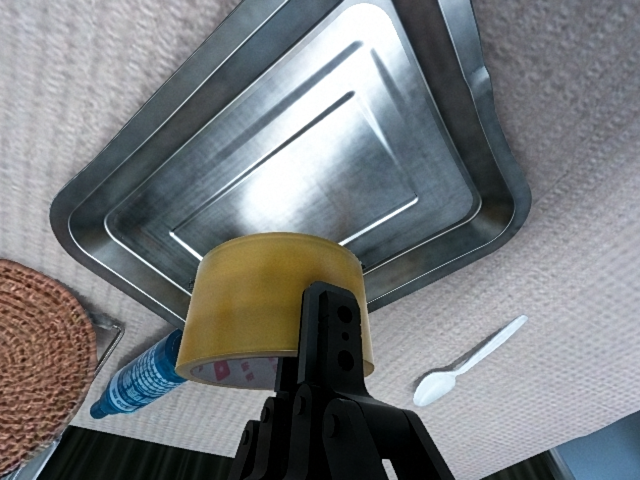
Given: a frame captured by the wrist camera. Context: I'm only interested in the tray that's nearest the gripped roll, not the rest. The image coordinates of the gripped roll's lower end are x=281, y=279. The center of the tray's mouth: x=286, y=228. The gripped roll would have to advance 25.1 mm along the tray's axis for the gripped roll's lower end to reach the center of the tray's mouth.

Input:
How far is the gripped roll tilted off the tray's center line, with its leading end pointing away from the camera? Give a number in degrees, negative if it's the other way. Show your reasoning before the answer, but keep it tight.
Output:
If it were straight, the gripped roll would be seen about 43° from end-on
It's seen about 62° from end-on
Its back end leans 62 - 43 = 19° farther from the camera, so its leading end points closer to the camera
Answer: -19

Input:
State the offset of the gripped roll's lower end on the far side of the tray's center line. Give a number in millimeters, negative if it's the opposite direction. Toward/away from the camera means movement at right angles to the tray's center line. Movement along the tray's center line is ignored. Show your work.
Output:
Leading end at x=281, y=279, tray at x=286, y=228
Gap along the axis ≈ 25.1 mm
Pushed straight in, it lands at x=285, y=252
Its miss has a component of 24.3 px farther from the camera
Scale that way ≈ 1.3 px/mm
Offset = 24.3 / 1.3 = 18.7 mm
Answer: 18.7

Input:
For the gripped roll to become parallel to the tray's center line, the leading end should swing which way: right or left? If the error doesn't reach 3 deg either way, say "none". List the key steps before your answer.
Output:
Leading end at x=281, y=279
30 mm back along its center line: x=278, y=330
If it were straight, that would be at x=275, y=320
The difference has a component of 5.0 px right
At about 1.98 px/mm, that's 5.0 / 1.98 = 2.5 mm
Its back end leans asin(2.5 / 30) = 5° that way, so its leading end points left
Answer: Right

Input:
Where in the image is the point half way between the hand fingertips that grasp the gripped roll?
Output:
x=319, y=313

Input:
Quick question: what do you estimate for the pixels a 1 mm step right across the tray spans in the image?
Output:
1.6

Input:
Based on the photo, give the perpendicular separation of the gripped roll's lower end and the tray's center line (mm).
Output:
18.8 mm
